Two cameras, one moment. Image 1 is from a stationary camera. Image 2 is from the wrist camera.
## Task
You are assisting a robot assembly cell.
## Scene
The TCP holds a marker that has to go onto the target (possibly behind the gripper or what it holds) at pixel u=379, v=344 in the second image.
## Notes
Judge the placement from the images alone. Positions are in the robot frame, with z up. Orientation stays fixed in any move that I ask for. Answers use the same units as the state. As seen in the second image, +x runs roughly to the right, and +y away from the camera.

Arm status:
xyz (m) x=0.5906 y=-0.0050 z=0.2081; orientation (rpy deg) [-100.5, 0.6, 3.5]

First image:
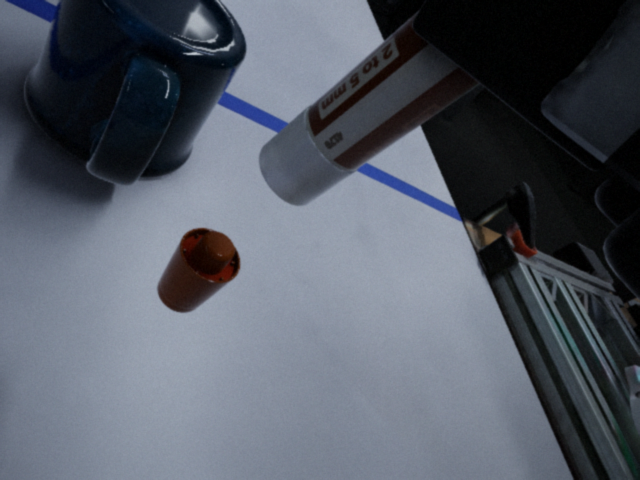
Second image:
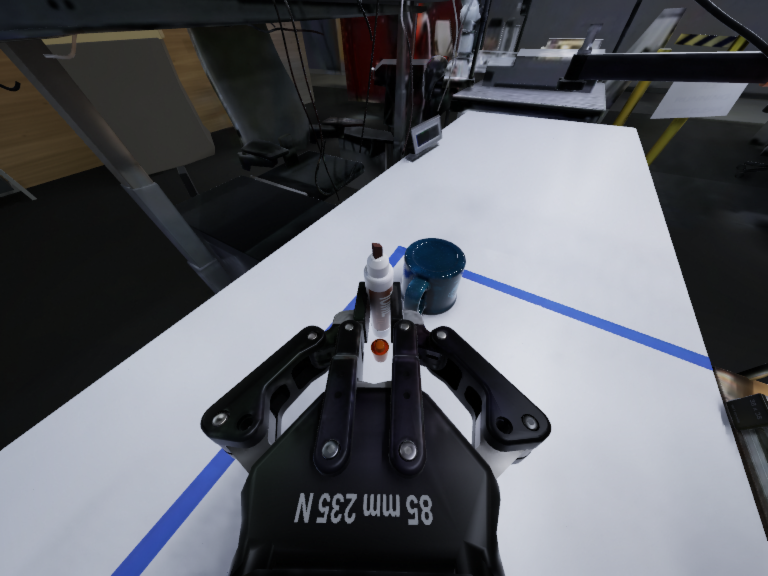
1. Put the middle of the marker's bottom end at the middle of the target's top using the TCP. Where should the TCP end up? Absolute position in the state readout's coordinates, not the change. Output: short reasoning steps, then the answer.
Now at x=0.5906 y=-0.0050 z=0.2081
Move by x=-0.0030 y=0.0001 z=-0.0307
x: 0.5906 - 0.0030 = 0.5876
y: -0.0050 + 0.0001 = -0.0049
z: 0.2081 - 0.0307 = 0.1774
Answer: x=0.5876 y=-0.0049 z=0.1774
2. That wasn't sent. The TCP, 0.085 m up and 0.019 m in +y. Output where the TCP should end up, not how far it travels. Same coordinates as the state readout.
x=0.5906 y=0.0140 z=0.2931
